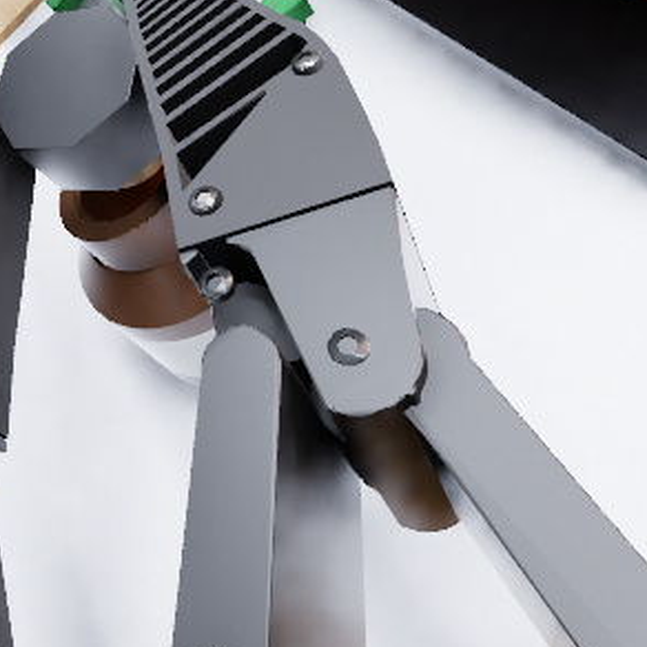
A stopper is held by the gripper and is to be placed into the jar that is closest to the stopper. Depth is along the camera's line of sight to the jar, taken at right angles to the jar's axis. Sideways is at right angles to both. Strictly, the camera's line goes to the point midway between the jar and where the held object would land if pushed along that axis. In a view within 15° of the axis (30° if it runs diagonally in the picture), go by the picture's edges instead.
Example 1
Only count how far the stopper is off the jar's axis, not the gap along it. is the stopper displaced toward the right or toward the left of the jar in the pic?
toward the right
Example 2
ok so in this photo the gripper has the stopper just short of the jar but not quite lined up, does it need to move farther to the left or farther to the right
farther to the left
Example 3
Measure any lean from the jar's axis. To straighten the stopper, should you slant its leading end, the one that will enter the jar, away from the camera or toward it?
toward
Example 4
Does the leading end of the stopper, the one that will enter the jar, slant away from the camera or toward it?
away
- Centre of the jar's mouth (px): (120, 172)
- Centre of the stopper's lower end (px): (129, 146)
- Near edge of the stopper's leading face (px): (157, 174)
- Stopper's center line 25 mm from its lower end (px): (72, 85)
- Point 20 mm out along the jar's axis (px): (64, 115)
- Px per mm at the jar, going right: 4.6
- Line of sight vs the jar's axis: 52°
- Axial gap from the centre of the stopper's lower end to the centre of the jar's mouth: 4.1 mm
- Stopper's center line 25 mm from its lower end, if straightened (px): (57, 70)
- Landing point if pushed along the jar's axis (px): (139, 157)
